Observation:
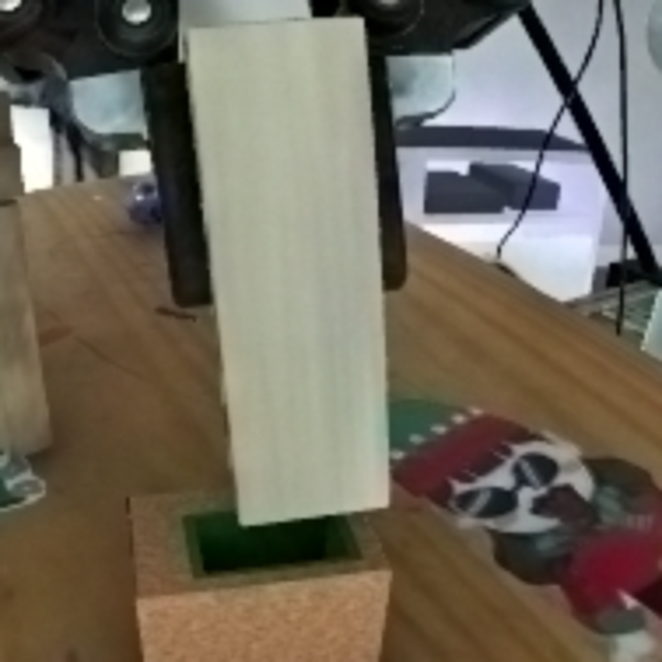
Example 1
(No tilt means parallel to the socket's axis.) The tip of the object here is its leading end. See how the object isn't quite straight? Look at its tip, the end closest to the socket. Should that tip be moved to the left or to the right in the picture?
Left

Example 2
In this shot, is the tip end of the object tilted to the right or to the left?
It's tilted to the right.

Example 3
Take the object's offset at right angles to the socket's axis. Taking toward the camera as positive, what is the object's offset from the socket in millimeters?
4.6 mm

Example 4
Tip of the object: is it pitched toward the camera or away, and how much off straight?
Toward, 10°

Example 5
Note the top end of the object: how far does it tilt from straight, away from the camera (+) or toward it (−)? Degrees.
10°

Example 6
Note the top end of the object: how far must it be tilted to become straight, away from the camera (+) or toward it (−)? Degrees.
-10°

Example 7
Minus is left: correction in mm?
-6.5 mm

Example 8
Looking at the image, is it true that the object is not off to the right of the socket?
No

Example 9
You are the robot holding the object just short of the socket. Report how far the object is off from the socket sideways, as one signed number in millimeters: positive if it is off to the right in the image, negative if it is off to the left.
+6.5 mm
